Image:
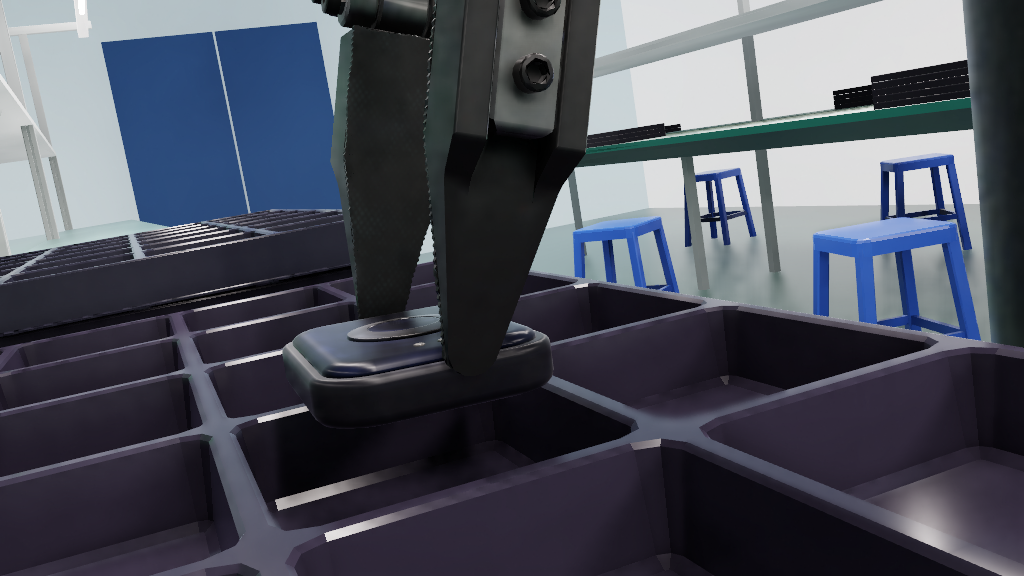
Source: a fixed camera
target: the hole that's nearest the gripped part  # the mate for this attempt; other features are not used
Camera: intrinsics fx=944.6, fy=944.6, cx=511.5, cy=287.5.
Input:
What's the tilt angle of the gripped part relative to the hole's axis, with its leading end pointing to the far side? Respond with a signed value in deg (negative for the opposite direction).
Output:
0
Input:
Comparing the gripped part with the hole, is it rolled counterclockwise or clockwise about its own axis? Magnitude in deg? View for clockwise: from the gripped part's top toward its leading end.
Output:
Clockwise, 1 degree
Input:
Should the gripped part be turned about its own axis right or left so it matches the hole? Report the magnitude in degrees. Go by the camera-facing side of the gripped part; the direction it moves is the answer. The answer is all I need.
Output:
Right, 1 degree
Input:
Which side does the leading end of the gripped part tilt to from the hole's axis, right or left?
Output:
Left
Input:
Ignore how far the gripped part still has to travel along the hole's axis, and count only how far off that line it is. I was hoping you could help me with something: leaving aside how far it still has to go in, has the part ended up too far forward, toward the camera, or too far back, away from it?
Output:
back
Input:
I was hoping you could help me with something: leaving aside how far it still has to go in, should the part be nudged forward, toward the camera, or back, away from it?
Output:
forward
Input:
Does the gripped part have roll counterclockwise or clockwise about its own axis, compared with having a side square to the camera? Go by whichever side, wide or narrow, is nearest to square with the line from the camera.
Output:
Counterclockwise
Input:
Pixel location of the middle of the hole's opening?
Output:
(412, 426)
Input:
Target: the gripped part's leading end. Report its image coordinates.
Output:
(412, 383)
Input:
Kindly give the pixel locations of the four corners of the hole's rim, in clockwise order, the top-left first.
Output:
(228, 425), (492, 360), (650, 428), (277, 537)
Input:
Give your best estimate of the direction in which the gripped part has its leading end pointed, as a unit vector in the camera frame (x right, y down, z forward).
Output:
[0.13, 0.98, 0.13]
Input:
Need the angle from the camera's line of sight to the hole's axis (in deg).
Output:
74 degrees
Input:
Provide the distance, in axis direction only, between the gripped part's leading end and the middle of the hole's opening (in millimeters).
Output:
7.1 mm
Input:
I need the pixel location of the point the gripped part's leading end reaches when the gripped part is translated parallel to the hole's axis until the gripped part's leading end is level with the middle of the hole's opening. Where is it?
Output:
(419, 421)
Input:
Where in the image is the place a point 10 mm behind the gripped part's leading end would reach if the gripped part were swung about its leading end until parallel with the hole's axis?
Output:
(402, 328)
